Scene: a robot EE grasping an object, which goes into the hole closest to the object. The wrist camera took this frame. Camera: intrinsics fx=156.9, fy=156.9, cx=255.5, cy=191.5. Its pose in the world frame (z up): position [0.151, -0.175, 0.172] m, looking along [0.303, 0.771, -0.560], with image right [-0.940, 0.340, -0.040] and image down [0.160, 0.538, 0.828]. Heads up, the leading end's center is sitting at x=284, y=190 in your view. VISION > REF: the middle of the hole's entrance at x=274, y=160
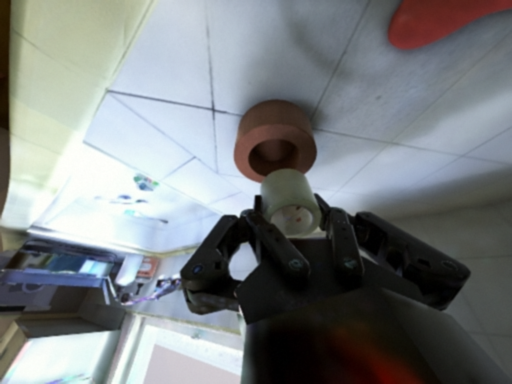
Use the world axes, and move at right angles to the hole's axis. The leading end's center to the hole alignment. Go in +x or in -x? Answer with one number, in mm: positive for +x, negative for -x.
4.0
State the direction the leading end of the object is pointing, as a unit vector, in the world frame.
[0.13, 0.28, -0.95]
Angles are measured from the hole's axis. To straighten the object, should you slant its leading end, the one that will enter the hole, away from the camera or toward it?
toward
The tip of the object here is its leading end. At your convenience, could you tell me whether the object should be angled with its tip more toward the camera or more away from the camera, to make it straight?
Toward
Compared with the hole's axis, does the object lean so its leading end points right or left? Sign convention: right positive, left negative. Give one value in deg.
-5
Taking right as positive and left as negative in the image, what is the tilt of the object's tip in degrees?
-5°
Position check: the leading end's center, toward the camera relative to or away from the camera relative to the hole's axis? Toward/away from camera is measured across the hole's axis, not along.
away
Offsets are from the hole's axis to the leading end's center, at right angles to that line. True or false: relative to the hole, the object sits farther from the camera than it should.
True
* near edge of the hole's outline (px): x=272, y=138
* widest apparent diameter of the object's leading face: 50 px
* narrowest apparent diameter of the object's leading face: 38 px
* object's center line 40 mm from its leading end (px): x=289, y=215
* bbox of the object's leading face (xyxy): [259, 168, 308, 207]
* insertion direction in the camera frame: [0.04, -0.83, 0.56]
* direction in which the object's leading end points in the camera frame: [0.01, -0.62, 0.79]
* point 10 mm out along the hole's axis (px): x=274, y=167
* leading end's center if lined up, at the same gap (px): x=274, y=175
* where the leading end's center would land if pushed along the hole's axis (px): x=283, y=175
